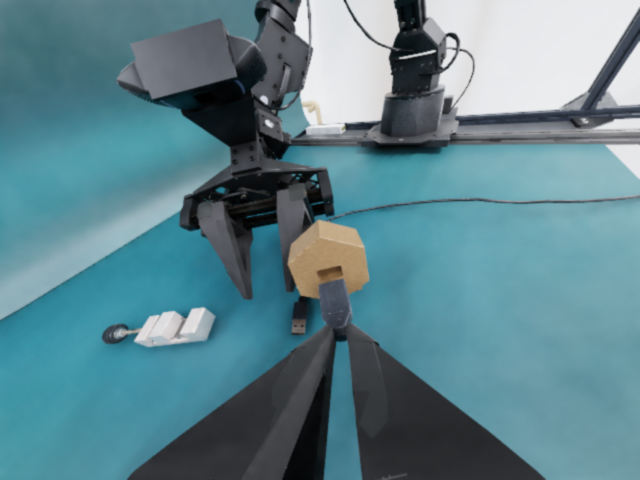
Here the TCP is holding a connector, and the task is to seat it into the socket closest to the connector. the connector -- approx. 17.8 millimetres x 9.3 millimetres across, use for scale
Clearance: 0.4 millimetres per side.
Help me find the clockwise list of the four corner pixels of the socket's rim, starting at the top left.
(316, 270), (341, 265), (343, 275), (319, 281)
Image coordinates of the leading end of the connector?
(332, 284)
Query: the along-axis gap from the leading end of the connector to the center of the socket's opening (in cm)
1.52 cm
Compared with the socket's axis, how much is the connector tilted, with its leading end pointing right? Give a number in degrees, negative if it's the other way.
-1
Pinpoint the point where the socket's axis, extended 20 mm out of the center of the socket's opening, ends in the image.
(332, 293)
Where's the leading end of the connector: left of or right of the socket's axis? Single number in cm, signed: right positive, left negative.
0.03
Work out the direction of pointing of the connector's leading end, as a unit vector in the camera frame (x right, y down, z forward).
[-0.09, -0.62, 0.78]
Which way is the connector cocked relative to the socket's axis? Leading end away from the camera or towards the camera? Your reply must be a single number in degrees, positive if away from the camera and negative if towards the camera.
-9
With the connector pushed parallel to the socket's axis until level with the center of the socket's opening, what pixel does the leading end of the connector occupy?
(330, 270)
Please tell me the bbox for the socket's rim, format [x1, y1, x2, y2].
[316, 265, 343, 281]
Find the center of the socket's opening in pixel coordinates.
(330, 273)
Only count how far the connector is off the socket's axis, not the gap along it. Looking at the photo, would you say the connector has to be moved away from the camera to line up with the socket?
Yes
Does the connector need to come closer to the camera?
No.
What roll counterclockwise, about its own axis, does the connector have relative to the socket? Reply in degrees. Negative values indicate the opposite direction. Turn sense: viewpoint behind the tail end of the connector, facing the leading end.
1
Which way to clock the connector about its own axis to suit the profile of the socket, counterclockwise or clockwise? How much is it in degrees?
Clockwise, 1°
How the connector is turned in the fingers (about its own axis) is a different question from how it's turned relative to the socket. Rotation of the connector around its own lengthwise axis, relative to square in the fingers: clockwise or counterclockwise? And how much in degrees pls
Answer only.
0°
